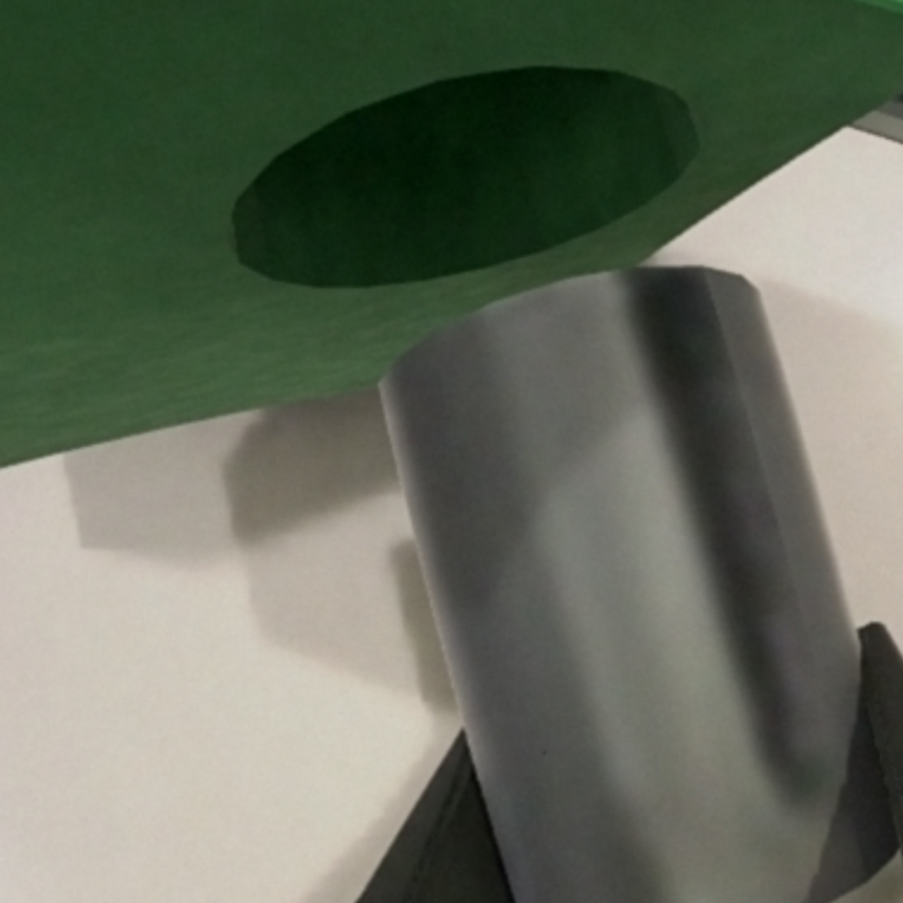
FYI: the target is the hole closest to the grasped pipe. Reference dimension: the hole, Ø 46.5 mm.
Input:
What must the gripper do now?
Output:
Swing the grasped pipe's rear end 4.6° away from the camera, pivoting on its leading end. Move the grasped pipe 6.4 mm left and 10.0 mm towards the camera. Then guide it straight in.
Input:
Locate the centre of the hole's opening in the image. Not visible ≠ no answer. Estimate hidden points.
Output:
(467, 195)
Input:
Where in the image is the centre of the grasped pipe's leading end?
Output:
(571, 350)
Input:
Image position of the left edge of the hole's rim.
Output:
(241, 265)
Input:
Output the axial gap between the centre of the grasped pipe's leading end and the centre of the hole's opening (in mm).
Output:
15.8 mm
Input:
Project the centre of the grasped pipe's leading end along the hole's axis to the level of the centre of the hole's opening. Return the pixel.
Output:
(536, 215)
